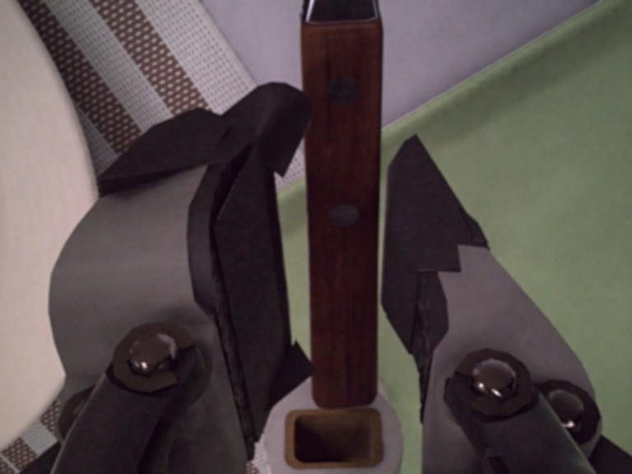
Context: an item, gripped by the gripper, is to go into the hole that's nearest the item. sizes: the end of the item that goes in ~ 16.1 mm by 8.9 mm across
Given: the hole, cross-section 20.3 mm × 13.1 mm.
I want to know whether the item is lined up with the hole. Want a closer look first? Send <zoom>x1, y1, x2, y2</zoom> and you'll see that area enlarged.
<zoom>200, 164, 510, 474</zoom>
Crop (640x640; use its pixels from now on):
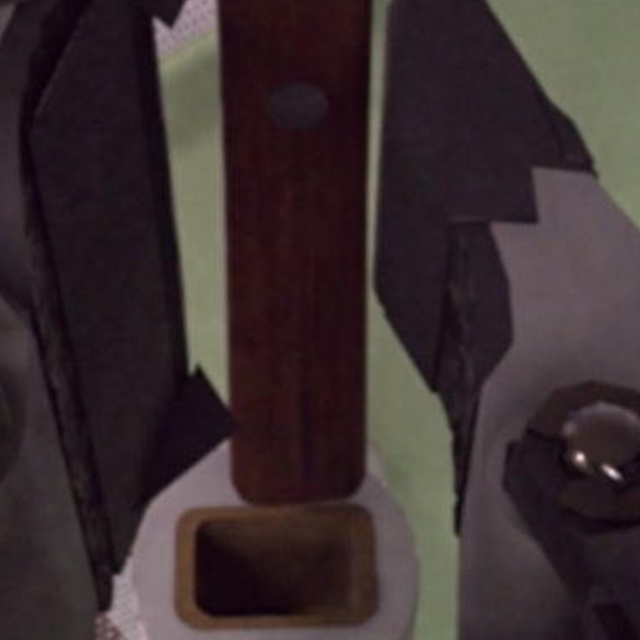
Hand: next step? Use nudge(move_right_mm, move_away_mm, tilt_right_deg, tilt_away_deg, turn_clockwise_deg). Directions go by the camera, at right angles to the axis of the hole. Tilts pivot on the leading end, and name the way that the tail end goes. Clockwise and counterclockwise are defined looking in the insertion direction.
nudge(-3.0, -4.9, -1, -8, 3)
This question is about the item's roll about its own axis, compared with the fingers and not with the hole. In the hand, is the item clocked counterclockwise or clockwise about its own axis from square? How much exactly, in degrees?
Counterclockwise, 4 degrees
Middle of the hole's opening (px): [275, 565]
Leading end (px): [297, 480]
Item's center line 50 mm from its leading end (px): [293, 172]
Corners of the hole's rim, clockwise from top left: [193, 518], [354, 513], [360, 614], [193, 618]
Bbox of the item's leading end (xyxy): [238, 448, 357, 513]
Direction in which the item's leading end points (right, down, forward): [0.03, 0.74, 0.67]
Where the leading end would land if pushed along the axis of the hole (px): [298, 527]
